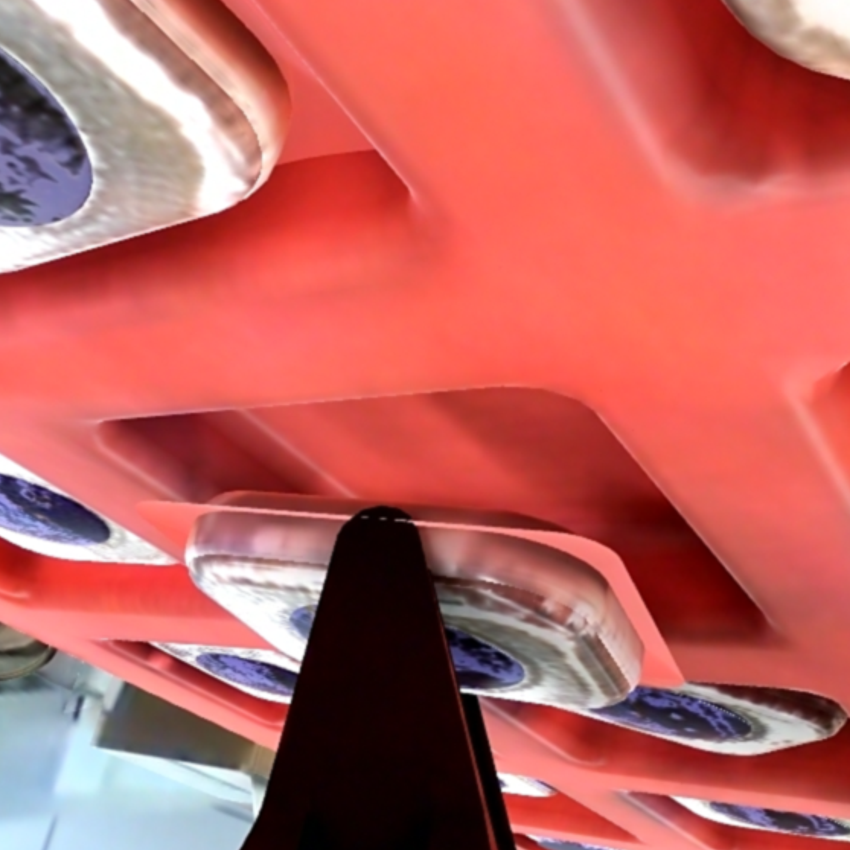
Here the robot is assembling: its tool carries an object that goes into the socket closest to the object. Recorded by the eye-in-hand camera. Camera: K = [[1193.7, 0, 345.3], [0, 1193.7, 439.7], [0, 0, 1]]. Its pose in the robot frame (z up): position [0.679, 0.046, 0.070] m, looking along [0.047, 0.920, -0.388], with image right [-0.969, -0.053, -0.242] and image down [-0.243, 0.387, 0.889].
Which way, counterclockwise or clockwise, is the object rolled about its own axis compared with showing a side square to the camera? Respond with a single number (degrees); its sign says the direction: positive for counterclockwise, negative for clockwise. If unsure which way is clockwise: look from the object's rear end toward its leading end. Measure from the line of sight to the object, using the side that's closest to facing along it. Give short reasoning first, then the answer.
Across its leading end, its midline runs from (252, 547) to (627, 583)
Square to the camera, that would run from (230, 516) to (626, 613)
So it's rolled about 24° counterclockwise
Answer: 24

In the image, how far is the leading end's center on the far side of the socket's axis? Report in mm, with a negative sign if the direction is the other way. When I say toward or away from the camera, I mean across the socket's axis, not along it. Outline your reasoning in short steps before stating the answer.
Leading end at (425, 564), socket at (434, 538)
Gap along the axis ≈ 0.8 mm
Pushed straight in, it lands at (427, 556)
Its miss has a component of 20.1 px to the far side
Scale that way ≈ 2.98 px/mm
Offset = 20.1 / 2.98 = 6.7 mm
Answer: 6.7

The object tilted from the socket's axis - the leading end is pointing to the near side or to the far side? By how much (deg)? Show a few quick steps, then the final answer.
Leading end at (425, 564)
10 mm back along its center line: (405, 649)
If it were straight, that would be at (405, 650)
The difference has a component of 0.3 px to the near side
At about 2.26 px/mm, that's 0.3 / 2.26 = 0.1 mm
Its rear end leans asin(0.1 / 10) = 1° that way, so its leading end points to the far side
Answer: 1° to the far side

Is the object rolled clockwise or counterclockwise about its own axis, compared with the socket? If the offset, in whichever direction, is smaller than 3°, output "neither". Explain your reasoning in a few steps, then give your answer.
Across its leading end, its midline runs from (252, 547) to (627, 583)
Matched to the socket, that would run from (270, 561) to (615, 567)
So it's rolled about 11° clockwise
Answer: Clockwise

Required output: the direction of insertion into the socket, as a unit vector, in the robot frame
[0.00, 0.00, -1.00]

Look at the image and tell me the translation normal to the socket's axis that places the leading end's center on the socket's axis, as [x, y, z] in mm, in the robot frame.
[0.0, -6.7, 0.0]

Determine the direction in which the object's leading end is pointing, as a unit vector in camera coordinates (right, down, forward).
[0.25, -0.88, 0.40]

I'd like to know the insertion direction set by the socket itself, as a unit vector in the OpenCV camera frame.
[0.24, -0.89, 0.39]
